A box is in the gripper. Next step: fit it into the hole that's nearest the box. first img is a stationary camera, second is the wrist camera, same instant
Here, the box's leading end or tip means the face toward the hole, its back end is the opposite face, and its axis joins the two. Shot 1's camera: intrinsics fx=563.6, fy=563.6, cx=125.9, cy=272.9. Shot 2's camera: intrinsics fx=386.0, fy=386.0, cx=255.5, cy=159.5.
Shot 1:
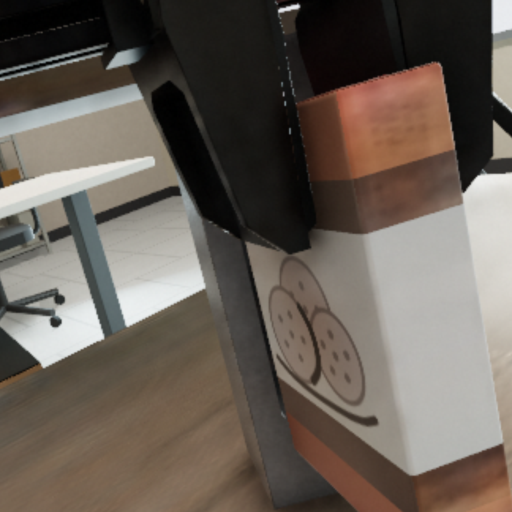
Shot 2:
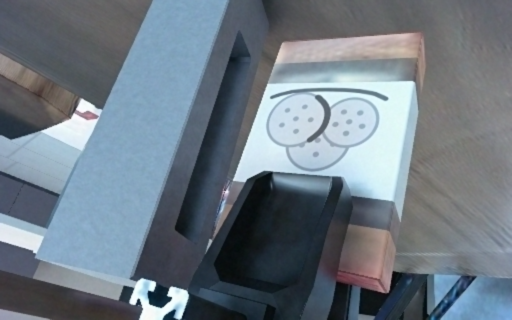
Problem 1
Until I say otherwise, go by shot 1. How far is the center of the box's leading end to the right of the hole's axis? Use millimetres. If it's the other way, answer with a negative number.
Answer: -3
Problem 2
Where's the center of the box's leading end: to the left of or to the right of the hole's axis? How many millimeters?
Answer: 3 mm left
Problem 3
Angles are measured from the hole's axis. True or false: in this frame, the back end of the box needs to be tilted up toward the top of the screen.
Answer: False
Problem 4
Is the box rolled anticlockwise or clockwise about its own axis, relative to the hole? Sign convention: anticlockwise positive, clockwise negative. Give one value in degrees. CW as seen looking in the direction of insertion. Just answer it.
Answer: -0.8
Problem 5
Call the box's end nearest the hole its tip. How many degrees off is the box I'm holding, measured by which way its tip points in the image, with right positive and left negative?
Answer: -6.9°
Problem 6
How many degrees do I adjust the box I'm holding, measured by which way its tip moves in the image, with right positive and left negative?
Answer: 6.9°
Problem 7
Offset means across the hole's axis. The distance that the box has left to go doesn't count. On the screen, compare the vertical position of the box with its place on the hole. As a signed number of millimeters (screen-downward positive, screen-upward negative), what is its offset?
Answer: -1 mm
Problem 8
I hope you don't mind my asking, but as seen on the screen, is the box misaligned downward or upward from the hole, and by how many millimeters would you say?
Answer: Upward, 1 mm
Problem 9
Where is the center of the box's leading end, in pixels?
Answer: x=290, y=290
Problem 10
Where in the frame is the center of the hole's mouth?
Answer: x=284, y=277
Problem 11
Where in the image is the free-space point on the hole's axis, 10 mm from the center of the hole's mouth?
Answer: x=298, y=288
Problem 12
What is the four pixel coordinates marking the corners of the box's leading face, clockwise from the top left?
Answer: x=217, y=129, x=286, y=110, x=355, y=432, x=294, y=453
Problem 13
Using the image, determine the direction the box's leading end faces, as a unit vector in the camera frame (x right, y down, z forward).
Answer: [-0.16, -0.14, 0.98]
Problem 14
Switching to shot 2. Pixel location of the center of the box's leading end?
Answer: x=259, y=141
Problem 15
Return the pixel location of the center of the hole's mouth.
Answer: x=219, y=129
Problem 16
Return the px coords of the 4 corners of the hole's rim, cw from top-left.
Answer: x=239, y=27, x=251, y=58, x=197, y=245, x=173, y=229
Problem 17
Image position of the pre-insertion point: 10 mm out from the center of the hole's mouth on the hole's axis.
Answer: x=246, y=131
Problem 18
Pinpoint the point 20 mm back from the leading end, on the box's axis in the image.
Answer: x=316, y=144
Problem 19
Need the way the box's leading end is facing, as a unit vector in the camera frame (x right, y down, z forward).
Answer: [-0.87, -0.08, 0.49]
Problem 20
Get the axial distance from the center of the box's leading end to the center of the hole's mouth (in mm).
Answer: 14
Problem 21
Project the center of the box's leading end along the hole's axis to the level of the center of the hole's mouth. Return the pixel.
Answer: x=220, y=138
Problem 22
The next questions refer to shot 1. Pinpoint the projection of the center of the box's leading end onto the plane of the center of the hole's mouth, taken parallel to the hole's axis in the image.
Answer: x=271, y=273
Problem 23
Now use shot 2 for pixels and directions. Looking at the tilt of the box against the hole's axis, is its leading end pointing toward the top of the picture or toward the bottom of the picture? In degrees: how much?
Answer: 0.4 degrees down
